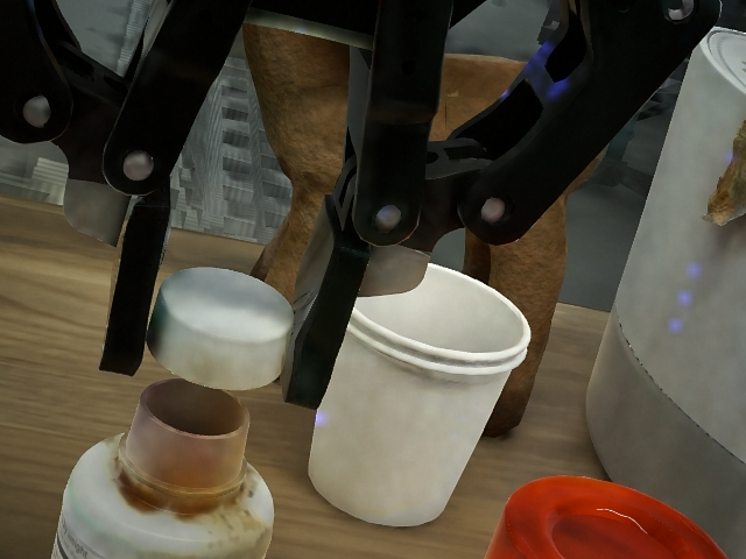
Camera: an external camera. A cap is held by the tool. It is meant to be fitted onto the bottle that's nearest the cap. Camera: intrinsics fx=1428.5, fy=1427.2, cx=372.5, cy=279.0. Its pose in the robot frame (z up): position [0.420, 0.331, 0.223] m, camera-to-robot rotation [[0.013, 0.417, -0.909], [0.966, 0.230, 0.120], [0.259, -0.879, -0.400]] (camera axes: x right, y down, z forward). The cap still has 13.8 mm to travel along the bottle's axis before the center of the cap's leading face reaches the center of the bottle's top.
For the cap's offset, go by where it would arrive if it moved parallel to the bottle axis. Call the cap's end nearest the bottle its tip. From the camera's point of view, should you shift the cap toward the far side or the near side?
The far side
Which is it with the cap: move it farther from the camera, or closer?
Move it farther from the camera, 1.5 mm.
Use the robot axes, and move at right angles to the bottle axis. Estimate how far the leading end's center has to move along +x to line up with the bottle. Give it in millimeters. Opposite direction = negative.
-1.5
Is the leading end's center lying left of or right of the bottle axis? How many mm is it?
right, 0.9 mm
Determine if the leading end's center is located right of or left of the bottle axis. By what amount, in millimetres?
right, 0.9 mm
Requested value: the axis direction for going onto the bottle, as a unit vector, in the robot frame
[0.00, 0.00, -1.00]
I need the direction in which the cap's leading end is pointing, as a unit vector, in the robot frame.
[-0.05, -0.01, -1.00]
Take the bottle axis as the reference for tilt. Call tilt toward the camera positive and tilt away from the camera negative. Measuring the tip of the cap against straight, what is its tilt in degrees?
-3°
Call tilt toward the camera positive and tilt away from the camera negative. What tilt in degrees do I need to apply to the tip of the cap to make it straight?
+3°
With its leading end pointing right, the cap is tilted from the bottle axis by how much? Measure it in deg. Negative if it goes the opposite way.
0
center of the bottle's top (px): [196, 407]
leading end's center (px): [214, 352]
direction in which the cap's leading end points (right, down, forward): [-0.27, 0.86, 0.44]
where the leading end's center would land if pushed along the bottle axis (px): [199, 412]
